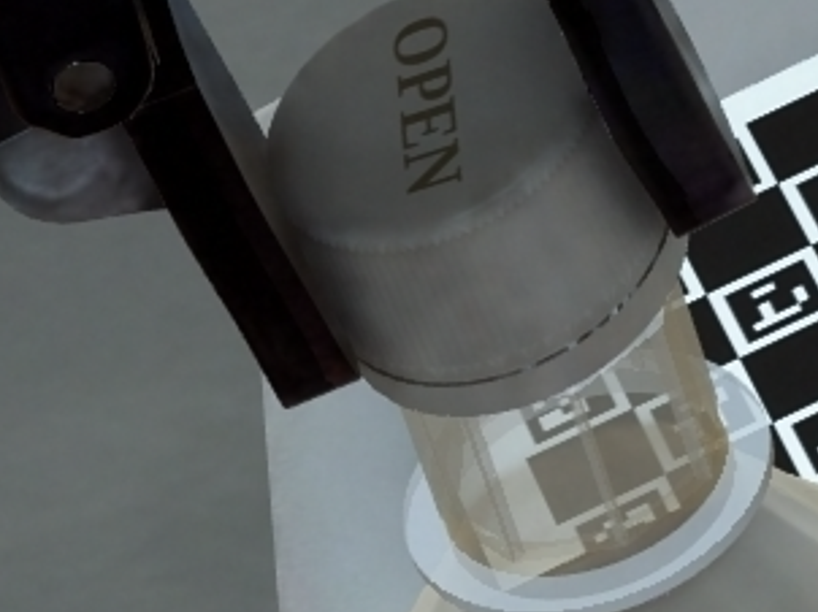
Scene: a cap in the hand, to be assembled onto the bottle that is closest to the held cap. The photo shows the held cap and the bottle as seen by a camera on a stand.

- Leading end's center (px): (516, 274)
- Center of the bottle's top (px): (526, 309)
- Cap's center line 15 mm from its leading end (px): (452, 156)
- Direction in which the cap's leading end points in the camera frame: [0.33, 0.63, 0.70]
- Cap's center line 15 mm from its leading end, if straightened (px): (469, 139)
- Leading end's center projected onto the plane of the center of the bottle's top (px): (527, 307)
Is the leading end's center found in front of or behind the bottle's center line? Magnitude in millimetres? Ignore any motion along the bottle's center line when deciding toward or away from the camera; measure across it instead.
0.3 mm behind
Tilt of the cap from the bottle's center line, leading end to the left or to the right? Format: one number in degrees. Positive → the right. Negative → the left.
+7
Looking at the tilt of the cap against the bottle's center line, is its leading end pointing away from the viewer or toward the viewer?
Away
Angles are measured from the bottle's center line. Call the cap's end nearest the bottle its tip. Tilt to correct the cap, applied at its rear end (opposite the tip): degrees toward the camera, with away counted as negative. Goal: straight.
-5°
